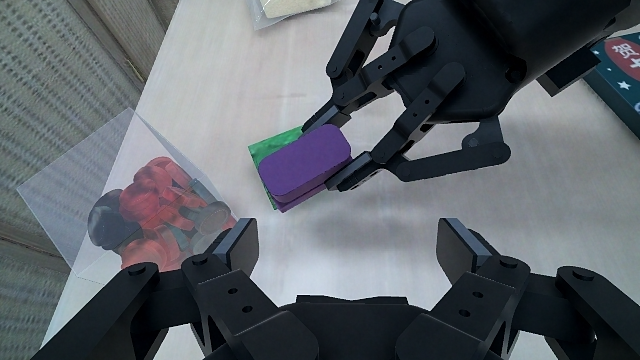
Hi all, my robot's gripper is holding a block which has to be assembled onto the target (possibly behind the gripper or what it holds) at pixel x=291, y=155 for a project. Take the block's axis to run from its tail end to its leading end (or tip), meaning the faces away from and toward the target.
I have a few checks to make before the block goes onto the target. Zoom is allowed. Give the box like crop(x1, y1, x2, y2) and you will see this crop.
crop(230, 110, 400, 280)
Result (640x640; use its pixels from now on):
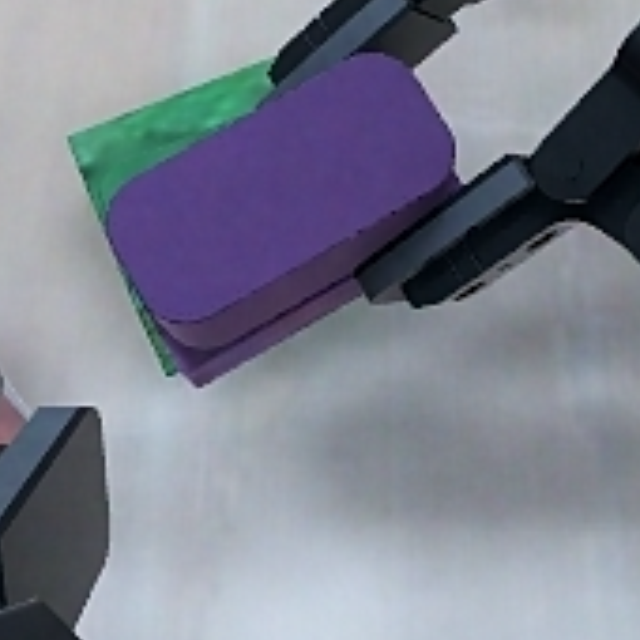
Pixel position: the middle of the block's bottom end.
(298, 247)
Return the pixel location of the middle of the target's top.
(230, 171)
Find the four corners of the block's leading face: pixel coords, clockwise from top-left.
(125, 261), (394, 111), (472, 232), (196, 391)
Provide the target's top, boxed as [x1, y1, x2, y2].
[99, 93, 359, 256]
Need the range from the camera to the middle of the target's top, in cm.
26.3 cm
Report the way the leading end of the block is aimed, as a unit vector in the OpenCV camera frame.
[0.04, 0.26, 0.97]
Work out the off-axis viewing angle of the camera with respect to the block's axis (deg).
16
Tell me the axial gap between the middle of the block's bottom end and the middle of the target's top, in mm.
14.1
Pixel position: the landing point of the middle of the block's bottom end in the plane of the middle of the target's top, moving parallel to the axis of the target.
(304, 280)
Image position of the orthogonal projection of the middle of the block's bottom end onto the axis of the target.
(221, 134)
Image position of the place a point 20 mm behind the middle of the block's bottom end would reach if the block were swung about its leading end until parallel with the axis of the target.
(289, 193)
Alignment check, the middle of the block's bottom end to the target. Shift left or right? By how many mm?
10.7 mm left
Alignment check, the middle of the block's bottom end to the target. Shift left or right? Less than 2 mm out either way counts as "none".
left
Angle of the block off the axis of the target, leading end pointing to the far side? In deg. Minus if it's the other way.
+14
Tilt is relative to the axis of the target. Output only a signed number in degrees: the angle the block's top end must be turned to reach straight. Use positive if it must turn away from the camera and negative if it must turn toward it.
14
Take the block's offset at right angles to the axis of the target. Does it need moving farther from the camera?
Yes.
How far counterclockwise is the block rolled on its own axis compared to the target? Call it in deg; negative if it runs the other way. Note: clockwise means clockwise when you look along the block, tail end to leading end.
+5
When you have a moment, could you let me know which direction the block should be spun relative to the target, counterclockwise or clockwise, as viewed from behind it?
Clockwise
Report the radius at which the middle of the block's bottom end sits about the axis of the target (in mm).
33.1
